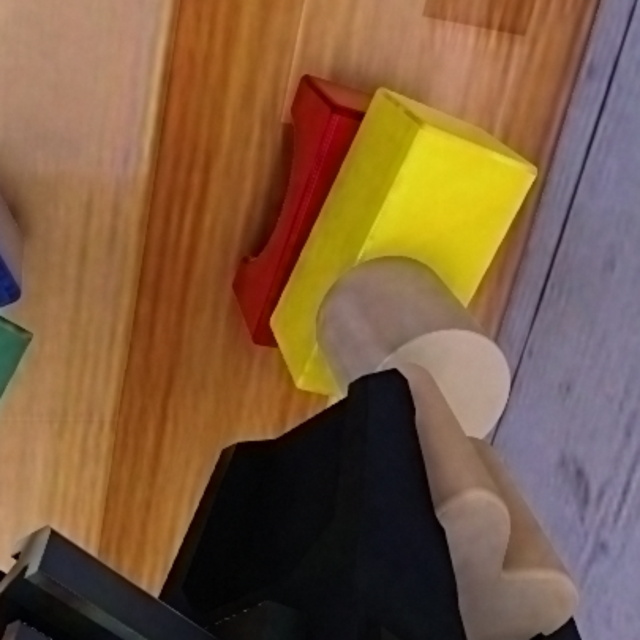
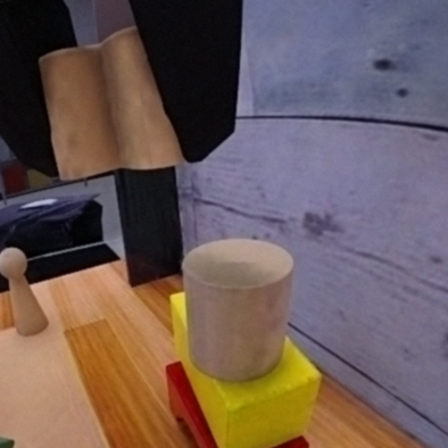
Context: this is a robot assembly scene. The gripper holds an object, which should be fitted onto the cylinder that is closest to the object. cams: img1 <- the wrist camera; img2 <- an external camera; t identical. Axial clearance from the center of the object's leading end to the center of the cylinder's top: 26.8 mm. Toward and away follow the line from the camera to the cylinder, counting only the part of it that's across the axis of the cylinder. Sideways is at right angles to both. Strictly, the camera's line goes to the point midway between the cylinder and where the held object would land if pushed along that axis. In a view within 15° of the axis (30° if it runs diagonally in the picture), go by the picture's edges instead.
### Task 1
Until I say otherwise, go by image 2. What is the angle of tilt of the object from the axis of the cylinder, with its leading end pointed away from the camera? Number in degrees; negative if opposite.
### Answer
+2.0
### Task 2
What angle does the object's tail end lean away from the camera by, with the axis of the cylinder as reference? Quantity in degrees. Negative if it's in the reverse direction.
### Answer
-2.0
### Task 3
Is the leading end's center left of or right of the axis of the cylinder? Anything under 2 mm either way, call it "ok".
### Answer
Left
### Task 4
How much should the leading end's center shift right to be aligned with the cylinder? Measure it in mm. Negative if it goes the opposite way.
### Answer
+22.1
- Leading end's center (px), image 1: [384, 470]
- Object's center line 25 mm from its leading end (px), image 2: [113, 48]
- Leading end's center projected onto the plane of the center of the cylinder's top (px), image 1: [330, 362]
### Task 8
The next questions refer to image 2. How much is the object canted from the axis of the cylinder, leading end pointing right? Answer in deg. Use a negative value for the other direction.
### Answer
+3.0
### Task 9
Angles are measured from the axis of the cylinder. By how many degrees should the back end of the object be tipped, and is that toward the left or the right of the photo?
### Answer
3.0°, toward the right.
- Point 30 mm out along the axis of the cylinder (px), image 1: [517, 522]
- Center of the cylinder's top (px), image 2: [238, 258]
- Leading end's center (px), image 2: [134, 160]
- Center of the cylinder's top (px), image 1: [437, 401]
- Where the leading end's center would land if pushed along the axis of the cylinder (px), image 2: [149, 272]
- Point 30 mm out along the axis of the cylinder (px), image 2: [233, 136]
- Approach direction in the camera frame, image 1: [-0.32, -0.39, 0.86]
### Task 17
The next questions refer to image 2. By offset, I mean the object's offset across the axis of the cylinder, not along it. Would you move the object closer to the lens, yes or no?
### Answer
No
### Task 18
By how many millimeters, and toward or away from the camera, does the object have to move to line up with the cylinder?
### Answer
4.2 mm away from the camera.
